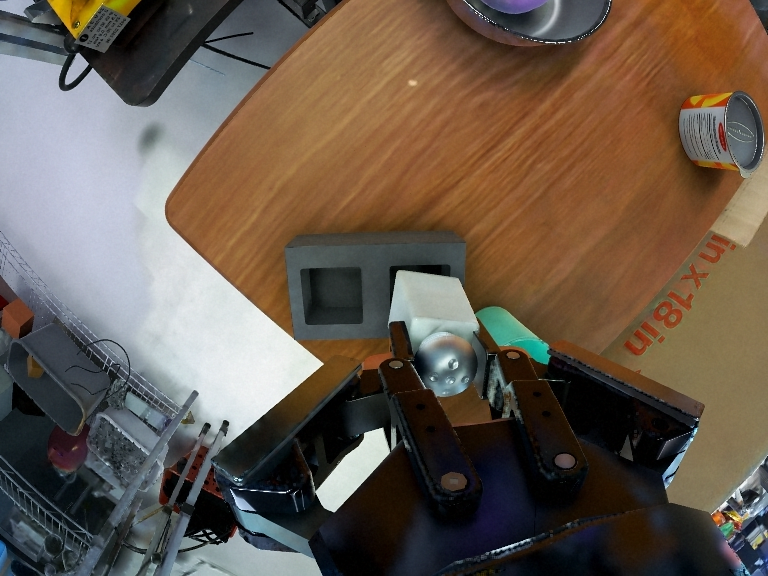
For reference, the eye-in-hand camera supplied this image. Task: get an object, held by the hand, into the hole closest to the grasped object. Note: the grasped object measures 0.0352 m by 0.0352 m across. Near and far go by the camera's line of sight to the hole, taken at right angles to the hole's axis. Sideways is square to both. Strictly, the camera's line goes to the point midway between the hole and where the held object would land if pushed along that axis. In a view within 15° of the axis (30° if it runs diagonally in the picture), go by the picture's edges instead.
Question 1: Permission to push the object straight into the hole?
No. Roll the object 10° counterclockwise, as seen from its tail end. Then push it straight in.
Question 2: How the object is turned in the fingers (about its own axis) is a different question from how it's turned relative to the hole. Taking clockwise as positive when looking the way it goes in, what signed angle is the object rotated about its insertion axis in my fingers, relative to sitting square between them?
10°
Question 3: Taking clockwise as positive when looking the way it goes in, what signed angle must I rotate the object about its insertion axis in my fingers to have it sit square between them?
-10°
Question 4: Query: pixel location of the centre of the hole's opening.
x=420, y=294
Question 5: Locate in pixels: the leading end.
x=423, y=303
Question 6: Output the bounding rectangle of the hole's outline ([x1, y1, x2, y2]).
[389, 264, 450, 322]
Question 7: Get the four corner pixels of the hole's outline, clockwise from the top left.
x=389, y=265, x=450, y=264, x=448, y=320, x=390, y=322
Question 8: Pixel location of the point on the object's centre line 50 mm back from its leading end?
x=437, y=344
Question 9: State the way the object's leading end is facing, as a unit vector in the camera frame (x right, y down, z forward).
[-0.03, -0.32, 0.95]
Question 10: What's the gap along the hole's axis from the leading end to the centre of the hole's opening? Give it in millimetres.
16 mm
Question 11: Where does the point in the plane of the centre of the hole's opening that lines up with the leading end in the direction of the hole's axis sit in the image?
x=419, y=294
